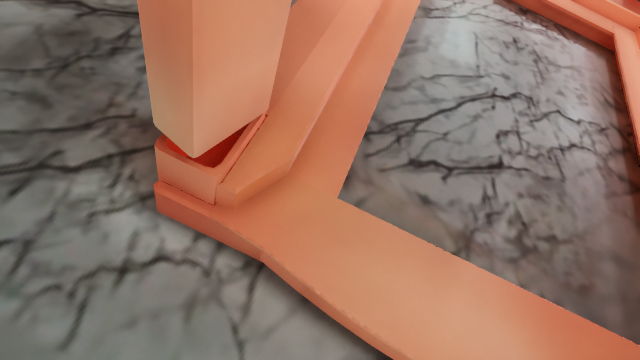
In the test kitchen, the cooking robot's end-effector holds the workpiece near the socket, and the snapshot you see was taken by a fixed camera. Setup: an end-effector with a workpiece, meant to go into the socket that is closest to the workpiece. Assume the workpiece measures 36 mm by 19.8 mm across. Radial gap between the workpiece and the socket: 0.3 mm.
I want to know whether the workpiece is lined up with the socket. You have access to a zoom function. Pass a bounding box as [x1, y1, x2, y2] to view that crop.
[130, 0, 380, 250]
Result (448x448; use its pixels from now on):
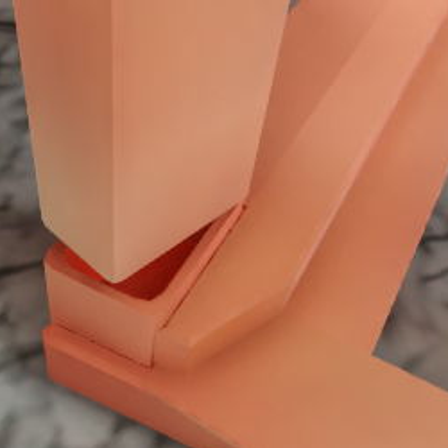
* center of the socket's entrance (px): (153, 220)
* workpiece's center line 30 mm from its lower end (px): (158, 78)
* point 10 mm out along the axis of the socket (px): (156, 185)
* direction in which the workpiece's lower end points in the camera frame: [-0.26, 0.54, 0.80]
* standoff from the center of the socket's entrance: 4.0 mm
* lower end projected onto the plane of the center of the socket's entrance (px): (150, 219)
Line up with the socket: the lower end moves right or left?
right
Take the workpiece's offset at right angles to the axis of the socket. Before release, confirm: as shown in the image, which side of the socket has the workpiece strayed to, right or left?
Left
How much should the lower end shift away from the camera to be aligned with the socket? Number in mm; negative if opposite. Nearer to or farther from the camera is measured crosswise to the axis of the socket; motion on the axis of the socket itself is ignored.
-0.1
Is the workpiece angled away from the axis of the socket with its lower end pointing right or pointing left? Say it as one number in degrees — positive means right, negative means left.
1
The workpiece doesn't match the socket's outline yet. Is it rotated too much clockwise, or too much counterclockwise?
It's rotated too much clockwise.
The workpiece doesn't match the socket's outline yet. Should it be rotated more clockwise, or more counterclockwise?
It should be rotated more counterclockwise.
